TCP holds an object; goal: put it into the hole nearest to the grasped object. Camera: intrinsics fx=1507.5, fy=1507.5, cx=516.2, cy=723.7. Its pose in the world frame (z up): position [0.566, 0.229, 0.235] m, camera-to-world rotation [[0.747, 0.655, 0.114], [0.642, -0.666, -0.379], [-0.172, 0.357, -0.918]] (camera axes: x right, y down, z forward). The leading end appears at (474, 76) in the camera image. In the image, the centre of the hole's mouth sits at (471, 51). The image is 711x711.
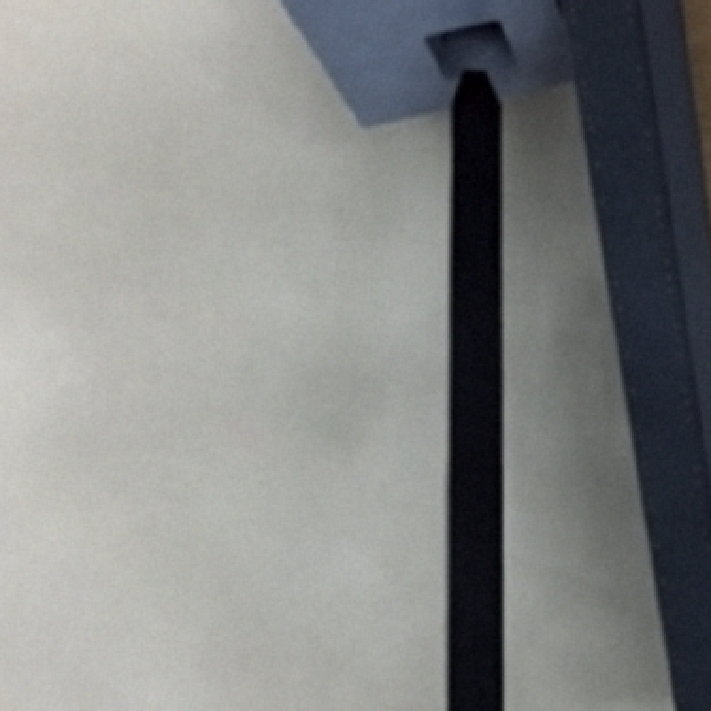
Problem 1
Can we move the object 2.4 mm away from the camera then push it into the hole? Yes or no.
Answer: No. That move goes the wrong way. Tilt the object's rear end 4° right and 6° away from the camera, pivoting on its leading end. Roll it 21° counterclockwise, as seen from its rear end. Move the object 2.4 mm towards the camera. Then push it straight in.
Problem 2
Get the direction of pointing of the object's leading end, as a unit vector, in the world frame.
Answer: [-0.60, 0.53, -0.60]
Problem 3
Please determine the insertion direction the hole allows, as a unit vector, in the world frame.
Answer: [-0.68, 0.54, -0.50]
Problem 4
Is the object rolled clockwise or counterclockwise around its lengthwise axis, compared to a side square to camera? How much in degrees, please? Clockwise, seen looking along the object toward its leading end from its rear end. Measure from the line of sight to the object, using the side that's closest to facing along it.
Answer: 5° clockwise
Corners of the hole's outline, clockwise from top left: (422, 36), (499, 18), (519, 65), (445, 81)
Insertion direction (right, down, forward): [-0.07, -0.98, 0.18]
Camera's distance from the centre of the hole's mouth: 19.5 cm
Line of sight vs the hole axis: 55°
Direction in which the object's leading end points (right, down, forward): [-0.01, -0.96, 0.28]
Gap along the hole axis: 1.6 mm
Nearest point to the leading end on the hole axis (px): (472, 63)
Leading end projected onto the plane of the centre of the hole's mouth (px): (473, 63)
